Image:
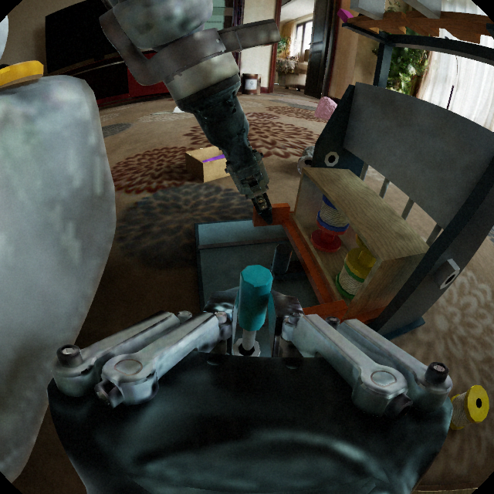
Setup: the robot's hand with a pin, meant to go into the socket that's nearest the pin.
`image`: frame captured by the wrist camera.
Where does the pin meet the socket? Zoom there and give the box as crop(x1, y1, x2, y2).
crop(200, 290, 300, 390)
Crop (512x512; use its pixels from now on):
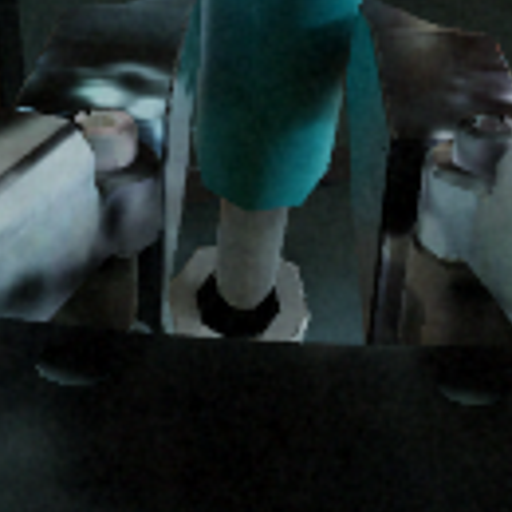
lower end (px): [242, 295]
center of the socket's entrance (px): [237, 302]
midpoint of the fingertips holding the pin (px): [276, 5]
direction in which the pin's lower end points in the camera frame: [-0.06, 0.79, 0.61]
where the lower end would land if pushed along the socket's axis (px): [241, 300]
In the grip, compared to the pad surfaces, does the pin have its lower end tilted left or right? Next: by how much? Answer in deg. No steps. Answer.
left, 1.6 deg
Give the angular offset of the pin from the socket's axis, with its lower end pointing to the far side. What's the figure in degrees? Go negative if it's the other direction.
-5.1
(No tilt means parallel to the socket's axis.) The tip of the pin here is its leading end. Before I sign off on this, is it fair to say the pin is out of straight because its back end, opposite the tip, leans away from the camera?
Yes
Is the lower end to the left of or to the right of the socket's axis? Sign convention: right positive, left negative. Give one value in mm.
0.6
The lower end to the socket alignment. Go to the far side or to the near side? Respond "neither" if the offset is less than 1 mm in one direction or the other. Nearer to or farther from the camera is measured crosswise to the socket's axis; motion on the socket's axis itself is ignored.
neither
